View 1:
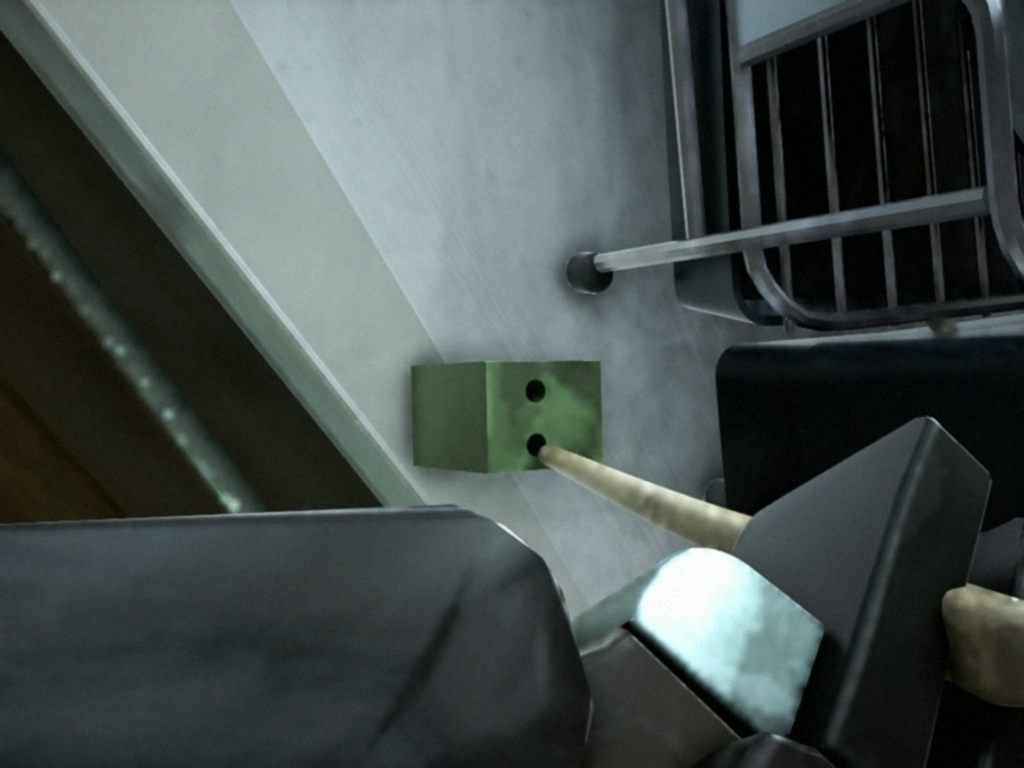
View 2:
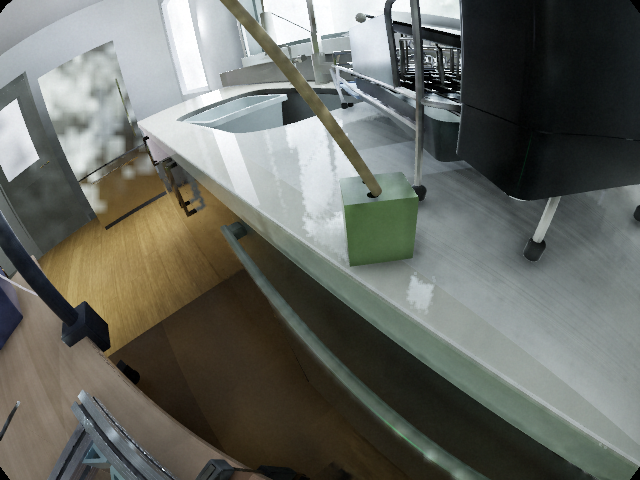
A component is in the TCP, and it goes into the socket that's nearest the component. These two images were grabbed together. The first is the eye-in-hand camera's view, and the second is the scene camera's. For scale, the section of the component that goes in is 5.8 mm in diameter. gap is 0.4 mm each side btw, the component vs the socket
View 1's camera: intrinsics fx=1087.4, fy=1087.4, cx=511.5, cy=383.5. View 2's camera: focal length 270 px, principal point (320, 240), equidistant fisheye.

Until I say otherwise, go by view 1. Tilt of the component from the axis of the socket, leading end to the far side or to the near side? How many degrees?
27° to the far side
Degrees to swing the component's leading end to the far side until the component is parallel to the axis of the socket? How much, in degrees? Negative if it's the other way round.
-27
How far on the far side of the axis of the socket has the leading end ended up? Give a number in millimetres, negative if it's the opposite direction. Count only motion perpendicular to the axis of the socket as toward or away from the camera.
3
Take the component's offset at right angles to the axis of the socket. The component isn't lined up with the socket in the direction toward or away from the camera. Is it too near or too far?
Too far
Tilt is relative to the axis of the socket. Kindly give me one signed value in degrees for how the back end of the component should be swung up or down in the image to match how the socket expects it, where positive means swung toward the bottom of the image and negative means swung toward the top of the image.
-2°
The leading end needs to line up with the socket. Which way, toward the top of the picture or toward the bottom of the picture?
Up
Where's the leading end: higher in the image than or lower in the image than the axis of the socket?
Lower
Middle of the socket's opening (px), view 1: (536, 445)
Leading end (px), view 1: (547, 454)
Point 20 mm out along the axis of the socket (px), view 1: (578, 447)
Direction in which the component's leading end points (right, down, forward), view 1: [-0.09, 0.01, 1.00]
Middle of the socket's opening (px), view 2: (372, 194)
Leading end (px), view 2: (378, 193)
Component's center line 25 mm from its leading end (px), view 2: (353, 156)
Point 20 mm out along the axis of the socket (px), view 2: (371, 160)
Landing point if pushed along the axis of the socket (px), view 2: (378, 196)
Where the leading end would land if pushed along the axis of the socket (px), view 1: (543, 454)
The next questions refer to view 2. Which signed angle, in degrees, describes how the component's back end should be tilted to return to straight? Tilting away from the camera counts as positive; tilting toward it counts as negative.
+5°
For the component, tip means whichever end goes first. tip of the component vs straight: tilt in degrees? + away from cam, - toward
+5°
